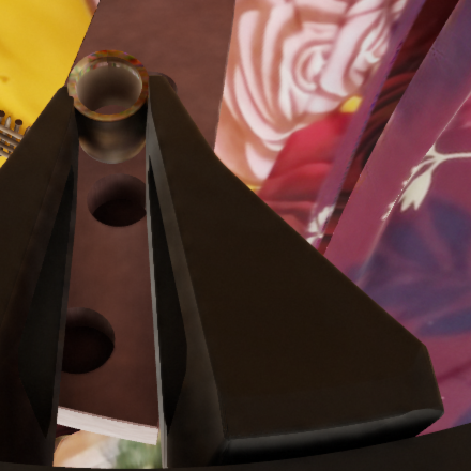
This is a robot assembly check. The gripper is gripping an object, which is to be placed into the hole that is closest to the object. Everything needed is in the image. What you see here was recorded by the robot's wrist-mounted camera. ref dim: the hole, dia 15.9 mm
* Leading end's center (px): (112, 130)
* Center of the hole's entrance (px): (119, 199)
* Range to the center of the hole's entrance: 15.4 cm
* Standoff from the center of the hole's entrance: 30.2 mm
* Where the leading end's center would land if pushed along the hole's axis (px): (117, 208)
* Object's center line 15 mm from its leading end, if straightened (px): (110, 80)

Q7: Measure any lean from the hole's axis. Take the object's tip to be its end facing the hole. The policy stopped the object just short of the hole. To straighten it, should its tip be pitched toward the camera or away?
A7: Its tip should be pitched toward the camera.

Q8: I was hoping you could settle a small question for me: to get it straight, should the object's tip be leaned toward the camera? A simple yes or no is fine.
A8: Yes

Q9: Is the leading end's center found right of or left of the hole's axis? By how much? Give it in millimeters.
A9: Left, 0.6 mm

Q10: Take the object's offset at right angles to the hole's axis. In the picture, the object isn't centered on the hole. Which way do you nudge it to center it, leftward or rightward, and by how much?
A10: Rightward, 0.6 mm

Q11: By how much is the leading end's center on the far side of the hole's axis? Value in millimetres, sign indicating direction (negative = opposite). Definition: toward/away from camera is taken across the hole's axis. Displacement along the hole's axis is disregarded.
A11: -2.6

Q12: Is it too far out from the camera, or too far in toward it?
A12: Too far in toward the camera, 2.6 mm.
